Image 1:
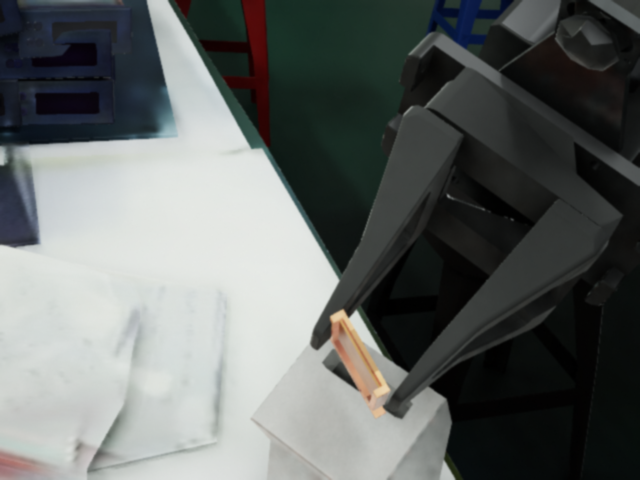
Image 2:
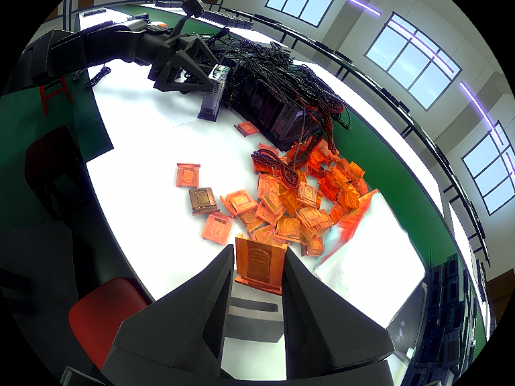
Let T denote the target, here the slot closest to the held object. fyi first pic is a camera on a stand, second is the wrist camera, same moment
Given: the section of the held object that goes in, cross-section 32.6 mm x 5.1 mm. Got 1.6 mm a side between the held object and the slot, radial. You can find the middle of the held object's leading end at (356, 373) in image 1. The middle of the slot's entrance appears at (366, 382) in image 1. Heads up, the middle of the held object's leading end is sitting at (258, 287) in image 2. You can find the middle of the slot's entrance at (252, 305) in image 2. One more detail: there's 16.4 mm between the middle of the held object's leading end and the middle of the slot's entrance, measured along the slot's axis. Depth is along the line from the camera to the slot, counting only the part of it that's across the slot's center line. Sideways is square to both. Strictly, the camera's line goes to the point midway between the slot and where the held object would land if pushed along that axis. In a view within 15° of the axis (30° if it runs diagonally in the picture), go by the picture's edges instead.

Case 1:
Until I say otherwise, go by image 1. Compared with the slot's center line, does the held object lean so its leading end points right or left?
left
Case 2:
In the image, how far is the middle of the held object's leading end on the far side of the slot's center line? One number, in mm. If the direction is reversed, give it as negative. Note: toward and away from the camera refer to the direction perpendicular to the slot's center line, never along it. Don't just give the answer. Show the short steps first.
Image 1: leading end at (356, 373), slot at (366, 382)
Image 2: leading end at (258, 287), slot at (252, 305)
Let g be the gap along the axis, d the offset away from image 1's camera, and s the offset to the right in image 1
s ≈ -2.0 mm
In image 1 it looks 4.2 mm out along the axis: 0.32 g + 0.95 d + 0.01 s = 4.2
In image 2 it looks 12.2 mm out along the axis: 0.65 g - 0.17 d - 0.74 s = 12.2
Solving: g = 16.2 mm, d = -1.0 mm
=> -1.0
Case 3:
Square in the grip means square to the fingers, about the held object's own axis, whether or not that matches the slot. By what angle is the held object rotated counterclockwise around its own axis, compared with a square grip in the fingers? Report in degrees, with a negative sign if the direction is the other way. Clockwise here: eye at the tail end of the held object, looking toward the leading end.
-22
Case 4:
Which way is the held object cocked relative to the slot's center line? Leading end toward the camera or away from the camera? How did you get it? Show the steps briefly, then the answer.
Leading end at (356, 373)
30 mm back along its center line: (359, 356)
If it were straight, that would be at (341, 344)
The difference has a component of 17.8 px toward the camera
At about 3.05 px/mm, that's 17.8 / 3.05 = 5.8 mm
Its tail end leans asin(5.8 / 30) = 11° that way, so its leading end points away from the camera
=> away
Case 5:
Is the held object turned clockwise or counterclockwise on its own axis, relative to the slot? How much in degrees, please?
23 degrees clockwise
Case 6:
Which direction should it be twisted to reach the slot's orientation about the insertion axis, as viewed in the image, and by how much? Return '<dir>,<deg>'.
counterclockwise,23
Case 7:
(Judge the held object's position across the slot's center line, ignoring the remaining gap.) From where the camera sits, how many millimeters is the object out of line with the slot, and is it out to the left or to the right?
2.0 mm, to the left
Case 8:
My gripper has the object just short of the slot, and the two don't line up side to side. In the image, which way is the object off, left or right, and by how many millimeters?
Left, 2.0 mm
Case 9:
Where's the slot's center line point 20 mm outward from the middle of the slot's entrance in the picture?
(358, 365)
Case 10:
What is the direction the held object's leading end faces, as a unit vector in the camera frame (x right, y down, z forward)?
[0.00, 0.31, 0.95]
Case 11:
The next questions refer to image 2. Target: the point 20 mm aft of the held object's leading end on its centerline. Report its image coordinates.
(259, 263)
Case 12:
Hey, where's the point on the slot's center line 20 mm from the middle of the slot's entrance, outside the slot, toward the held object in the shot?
(260, 286)
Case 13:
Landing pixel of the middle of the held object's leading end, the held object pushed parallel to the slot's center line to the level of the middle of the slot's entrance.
(252, 302)
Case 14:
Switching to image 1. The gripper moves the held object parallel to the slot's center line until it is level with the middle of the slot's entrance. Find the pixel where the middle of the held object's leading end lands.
(363, 387)
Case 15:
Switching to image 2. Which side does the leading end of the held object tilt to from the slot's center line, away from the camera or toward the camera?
away
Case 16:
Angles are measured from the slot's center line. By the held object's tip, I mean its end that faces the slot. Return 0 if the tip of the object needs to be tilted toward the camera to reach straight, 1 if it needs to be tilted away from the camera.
0
